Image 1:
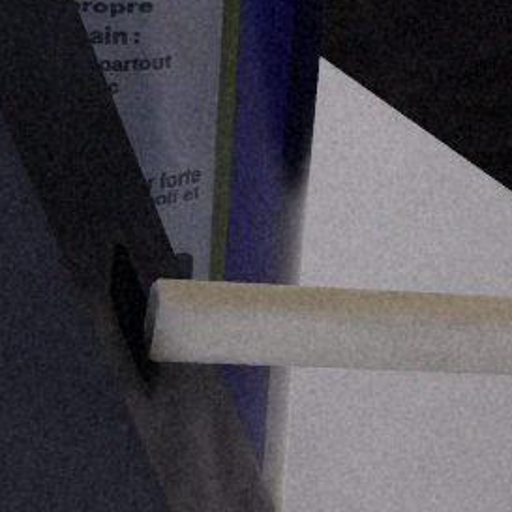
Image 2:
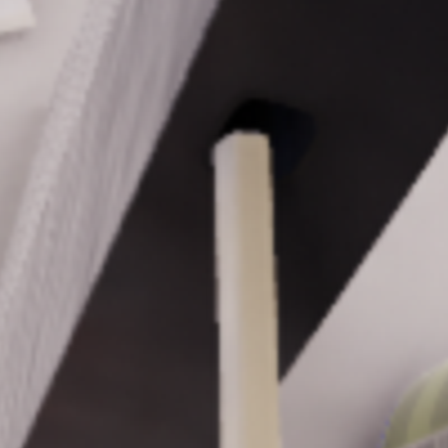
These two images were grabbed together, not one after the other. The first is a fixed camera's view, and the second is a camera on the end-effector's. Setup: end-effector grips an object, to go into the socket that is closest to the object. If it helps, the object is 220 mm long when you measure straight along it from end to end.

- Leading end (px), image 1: (150, 319)
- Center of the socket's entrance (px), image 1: (133, 311)
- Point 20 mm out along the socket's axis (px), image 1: (408, 256)
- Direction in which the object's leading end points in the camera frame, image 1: [-0.99, -0.07, -0.14]
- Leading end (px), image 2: (241, 140)
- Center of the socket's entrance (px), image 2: (265, 140)
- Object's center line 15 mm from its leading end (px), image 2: (246, 315)
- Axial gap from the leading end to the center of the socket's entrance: 1.8 mm
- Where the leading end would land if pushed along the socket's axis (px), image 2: (240, 125)
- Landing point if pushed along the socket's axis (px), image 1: (125, 324)
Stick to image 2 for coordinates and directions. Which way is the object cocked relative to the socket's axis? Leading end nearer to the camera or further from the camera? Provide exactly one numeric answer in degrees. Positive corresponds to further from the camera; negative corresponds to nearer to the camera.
-29
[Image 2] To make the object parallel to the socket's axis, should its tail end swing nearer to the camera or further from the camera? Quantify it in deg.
Nearer, 29°
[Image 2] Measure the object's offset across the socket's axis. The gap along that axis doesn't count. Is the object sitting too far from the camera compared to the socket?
No
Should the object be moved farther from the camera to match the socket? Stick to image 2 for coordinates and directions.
Yes
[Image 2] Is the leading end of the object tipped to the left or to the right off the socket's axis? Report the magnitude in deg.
Left, 1°
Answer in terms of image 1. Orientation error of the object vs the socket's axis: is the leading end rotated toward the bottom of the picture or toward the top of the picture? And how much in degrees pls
Up, 13°
